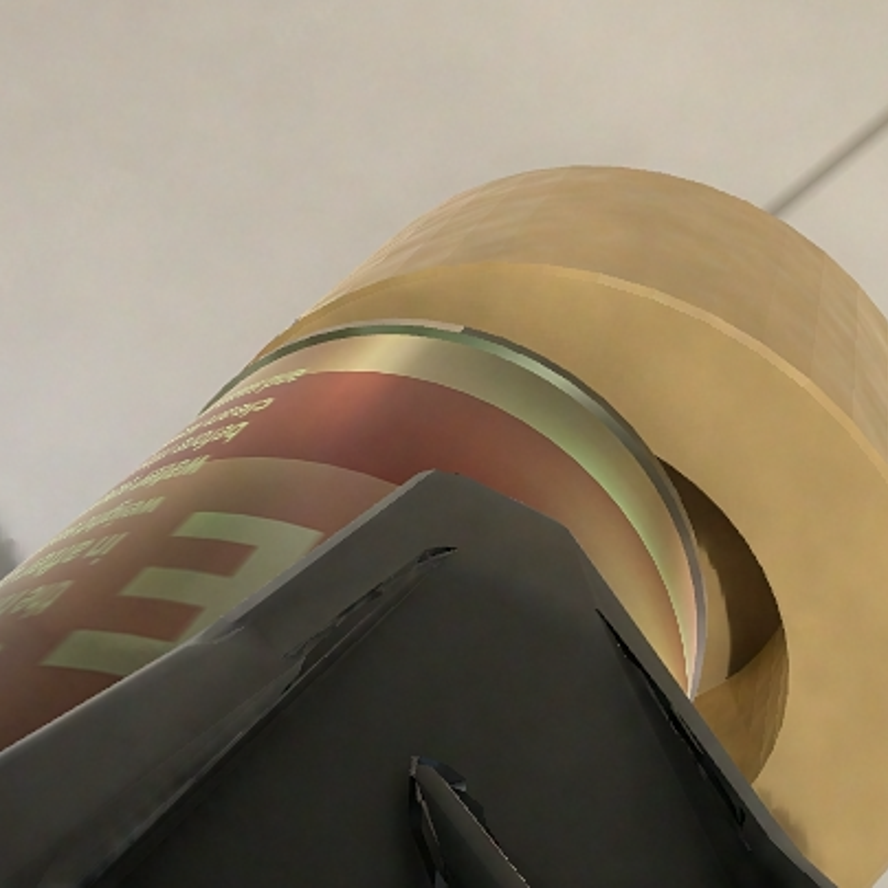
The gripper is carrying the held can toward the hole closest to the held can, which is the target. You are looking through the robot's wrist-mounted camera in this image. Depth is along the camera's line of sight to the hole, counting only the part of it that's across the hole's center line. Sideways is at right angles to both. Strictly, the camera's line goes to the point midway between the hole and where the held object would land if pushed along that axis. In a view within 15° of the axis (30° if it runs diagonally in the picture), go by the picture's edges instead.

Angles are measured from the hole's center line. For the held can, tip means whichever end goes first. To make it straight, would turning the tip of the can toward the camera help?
Yes

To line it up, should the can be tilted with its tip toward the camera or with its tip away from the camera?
Tilt it 4° with its tip toward the camera.

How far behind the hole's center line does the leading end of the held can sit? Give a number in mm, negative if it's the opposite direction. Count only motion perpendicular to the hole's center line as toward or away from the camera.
-13.7

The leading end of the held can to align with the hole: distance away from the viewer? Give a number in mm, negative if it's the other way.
+13.7

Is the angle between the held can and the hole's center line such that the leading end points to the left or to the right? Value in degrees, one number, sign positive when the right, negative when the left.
-1

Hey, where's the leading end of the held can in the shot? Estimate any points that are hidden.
(419,586)

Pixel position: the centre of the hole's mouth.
(526,643)

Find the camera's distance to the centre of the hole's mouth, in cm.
17.0 cm

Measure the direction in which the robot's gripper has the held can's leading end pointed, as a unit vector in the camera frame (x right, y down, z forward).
[0.32, -0.22, 0.92]

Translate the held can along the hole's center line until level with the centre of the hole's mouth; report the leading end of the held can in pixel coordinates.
(474,493)

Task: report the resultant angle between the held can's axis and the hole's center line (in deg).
4
